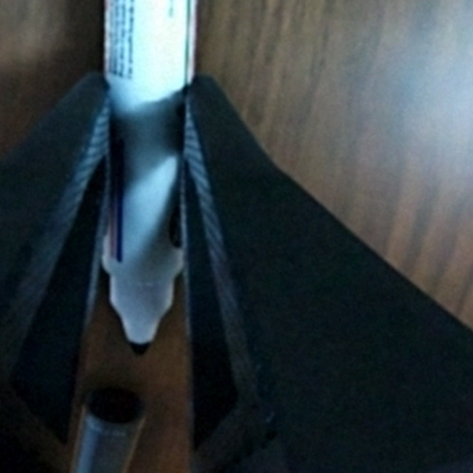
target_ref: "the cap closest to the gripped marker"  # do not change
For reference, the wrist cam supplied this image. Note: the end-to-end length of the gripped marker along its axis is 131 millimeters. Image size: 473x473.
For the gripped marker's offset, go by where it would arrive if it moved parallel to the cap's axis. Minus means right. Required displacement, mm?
2 mm
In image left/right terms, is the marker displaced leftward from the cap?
No
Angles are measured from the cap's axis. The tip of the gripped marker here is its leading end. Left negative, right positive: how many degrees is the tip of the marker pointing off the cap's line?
8°
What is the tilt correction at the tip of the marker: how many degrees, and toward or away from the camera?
7° toward the camera
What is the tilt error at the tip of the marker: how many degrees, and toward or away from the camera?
7° away from the camera
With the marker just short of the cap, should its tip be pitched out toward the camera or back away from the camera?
Out toward the camera
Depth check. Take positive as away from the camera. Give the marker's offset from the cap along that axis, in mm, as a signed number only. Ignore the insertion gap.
-3
